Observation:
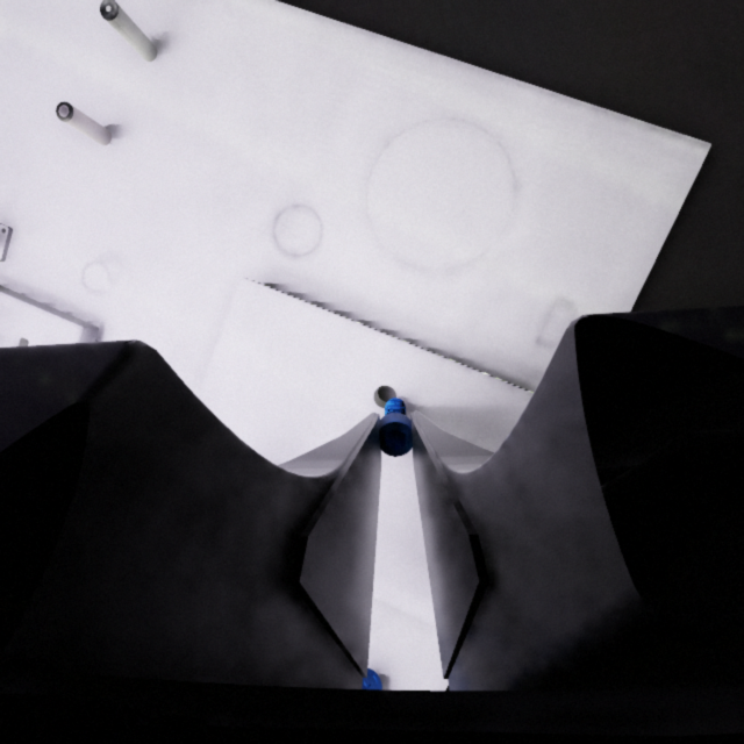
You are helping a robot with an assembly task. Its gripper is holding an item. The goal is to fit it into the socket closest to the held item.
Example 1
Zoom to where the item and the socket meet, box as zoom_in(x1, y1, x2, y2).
zoom_in(320, 350, 440, 470)
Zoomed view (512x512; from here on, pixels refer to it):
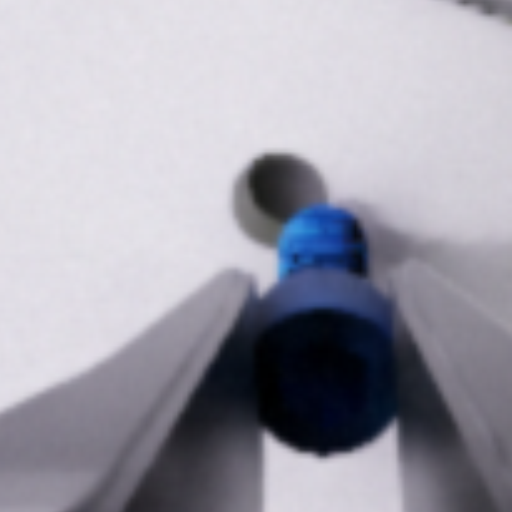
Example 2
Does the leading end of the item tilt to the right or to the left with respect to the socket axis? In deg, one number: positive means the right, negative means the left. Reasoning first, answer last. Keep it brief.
Leading end at x=323, y=243
20 mm back along its center line: x=322, y=336
If it were straight, that would be at x=308, y=288
The difference has a component of 14.0 px to the right
At about 12.31 px/mm, that's 14.0 / 12.31 = 1.1 mm
Its tail end leans asin(1.1 / 20) = 3° that way, so its leading end points to the left
=> -3
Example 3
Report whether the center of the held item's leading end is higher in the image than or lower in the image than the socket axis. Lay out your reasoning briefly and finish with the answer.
Leading end at x=323, y=243, socket at x=280, y=201
Gap along the axis ≈ 1.9 mm
Pushed straight in, it lands at x=324, y=239
Its miss has a component of 37.6 px toward the bottom of the picture
Scale that way ≈ 10.42 px/mm
Offset = 37.6 / 10.42 = 3.6 mm
=> lower
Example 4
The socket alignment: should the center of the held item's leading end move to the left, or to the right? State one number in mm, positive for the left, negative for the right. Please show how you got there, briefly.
Leading end at x=323, y=243, socket at x=280, y=201
Gap along the axis ≈ 1.9 mm
Pushed straight in, it lands at x=324, y=239
Its miss has a component of 44.4 px to the right
Scale that way ≈ 10.53 px/mm
Offset = 44.4 / 10.53 = 4.2 mm
=> 4.2
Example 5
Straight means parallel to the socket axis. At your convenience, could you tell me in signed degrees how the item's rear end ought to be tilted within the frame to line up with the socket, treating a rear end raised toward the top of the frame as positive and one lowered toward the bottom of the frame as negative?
+12°
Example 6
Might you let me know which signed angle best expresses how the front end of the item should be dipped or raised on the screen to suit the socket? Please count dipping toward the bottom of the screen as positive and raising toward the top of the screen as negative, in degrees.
+12°
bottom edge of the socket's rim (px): x=280, y=248
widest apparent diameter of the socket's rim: 96 px
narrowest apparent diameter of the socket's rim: 92 px
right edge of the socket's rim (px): x=328, y=202
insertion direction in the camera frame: [0.12, -0.09, 0.99]
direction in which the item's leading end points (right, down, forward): [0.06, -0.29, 0.96]
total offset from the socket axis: 5.5 mm
